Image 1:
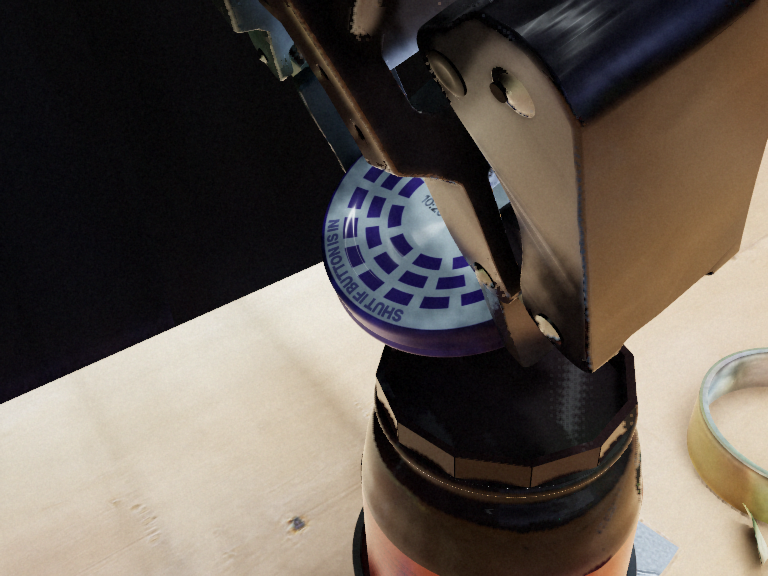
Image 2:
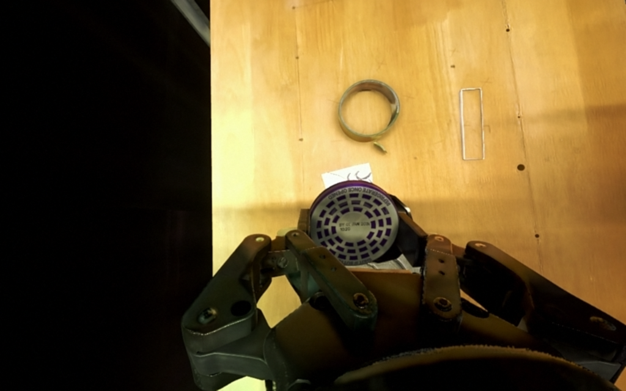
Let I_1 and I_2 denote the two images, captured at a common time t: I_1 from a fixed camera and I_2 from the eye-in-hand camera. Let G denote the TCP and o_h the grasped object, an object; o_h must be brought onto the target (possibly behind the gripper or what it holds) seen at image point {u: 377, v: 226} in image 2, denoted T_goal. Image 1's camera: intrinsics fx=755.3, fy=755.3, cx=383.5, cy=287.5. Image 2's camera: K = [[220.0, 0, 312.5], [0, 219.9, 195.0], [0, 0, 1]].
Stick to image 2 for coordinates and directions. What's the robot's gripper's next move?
Swing the object's rear end 7° left and 24° up in the image, pivoting on its leading end. Move the object 22.0 mm right and 4.3 mm down in the image. Then guide it straight on.
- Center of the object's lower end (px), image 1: (462,230)
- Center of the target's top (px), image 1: (505,364)
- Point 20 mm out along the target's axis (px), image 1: (509,296)
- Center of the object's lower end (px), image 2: (351,222)
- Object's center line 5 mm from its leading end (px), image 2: (352,225)
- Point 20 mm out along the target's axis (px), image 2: (381,228)
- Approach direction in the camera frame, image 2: [0.14, 0.08, 0.99]
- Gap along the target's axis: 23.9 mm
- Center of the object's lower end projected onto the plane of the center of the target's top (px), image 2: (350,221)
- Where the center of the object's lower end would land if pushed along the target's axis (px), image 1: (461,310)
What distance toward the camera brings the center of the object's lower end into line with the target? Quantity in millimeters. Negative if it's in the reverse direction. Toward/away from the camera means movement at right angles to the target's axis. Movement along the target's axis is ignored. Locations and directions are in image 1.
+19.5
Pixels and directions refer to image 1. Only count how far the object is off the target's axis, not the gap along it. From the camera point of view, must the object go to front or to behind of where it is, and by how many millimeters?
To front, 19.5 mm
